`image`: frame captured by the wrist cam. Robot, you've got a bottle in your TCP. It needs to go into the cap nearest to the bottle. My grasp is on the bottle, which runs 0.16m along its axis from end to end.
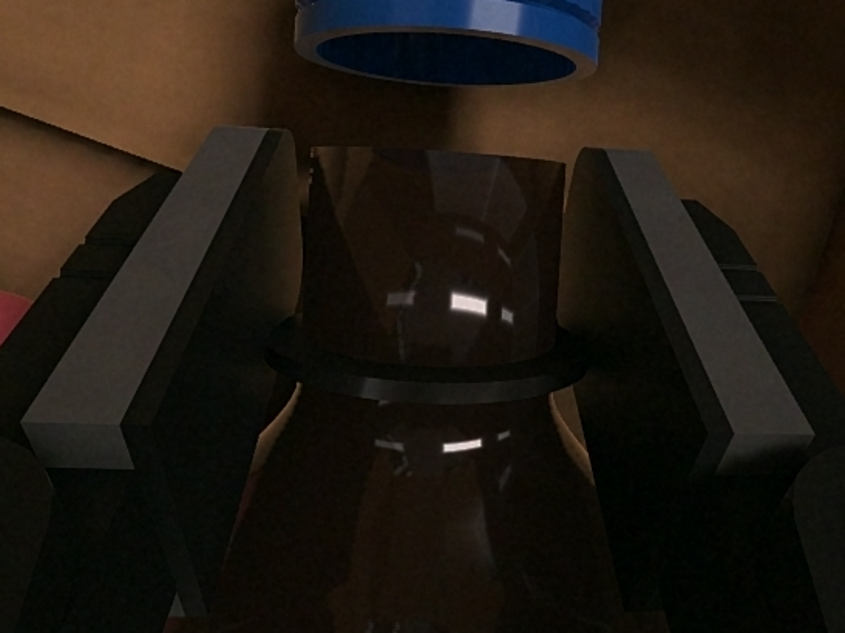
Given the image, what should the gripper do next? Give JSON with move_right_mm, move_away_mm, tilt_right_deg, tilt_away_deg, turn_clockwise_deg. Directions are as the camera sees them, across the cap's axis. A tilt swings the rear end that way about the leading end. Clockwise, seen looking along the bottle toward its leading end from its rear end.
{"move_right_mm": 0.1, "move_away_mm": 0.3, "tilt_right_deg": 0, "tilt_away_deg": 0, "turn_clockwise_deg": 0}
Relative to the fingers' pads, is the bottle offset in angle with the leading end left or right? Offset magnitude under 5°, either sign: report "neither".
neither
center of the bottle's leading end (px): [440, 157]
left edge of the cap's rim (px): [316, 53]
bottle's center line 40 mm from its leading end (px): [416, 548]
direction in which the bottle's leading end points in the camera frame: [0.06, -1.00, -0.02]
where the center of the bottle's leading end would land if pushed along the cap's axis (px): [445, 62]
